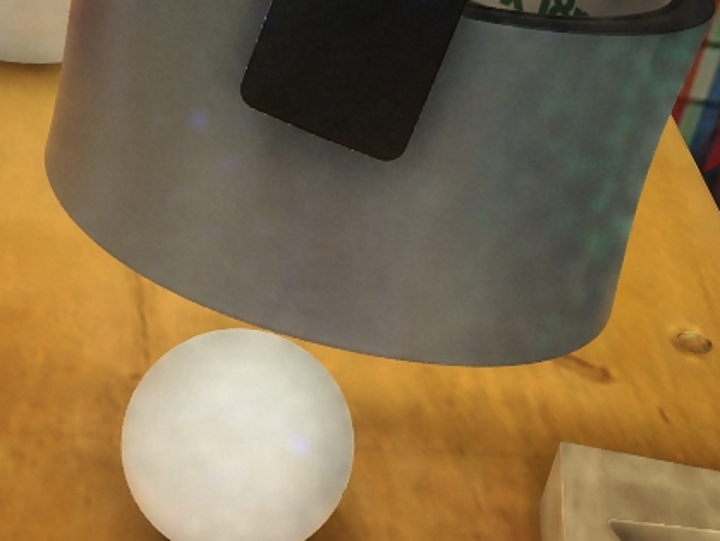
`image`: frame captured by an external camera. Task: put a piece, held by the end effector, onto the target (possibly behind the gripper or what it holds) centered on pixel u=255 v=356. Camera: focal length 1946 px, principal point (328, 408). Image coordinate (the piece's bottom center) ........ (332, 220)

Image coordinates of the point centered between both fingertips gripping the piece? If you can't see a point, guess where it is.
(333, 113)
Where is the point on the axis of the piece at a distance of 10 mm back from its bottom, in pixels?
(348, 160)
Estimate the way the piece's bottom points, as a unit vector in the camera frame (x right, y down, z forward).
[-0.25, 0.86, 0.44]
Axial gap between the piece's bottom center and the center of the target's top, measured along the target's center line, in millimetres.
32.1 mm
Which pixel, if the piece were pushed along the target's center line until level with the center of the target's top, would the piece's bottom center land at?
(297, 381)
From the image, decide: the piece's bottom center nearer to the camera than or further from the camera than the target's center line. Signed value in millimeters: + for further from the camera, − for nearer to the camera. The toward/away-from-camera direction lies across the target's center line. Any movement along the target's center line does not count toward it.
-4.3
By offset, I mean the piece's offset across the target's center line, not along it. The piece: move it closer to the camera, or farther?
Farther
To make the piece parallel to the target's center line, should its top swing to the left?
yes
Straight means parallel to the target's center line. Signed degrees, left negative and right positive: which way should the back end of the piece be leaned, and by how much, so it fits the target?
-3°
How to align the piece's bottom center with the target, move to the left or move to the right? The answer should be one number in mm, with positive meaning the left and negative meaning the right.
+7.5
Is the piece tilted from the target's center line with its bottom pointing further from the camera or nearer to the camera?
nearer
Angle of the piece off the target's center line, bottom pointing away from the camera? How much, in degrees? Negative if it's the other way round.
-12
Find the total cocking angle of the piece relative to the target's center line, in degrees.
12
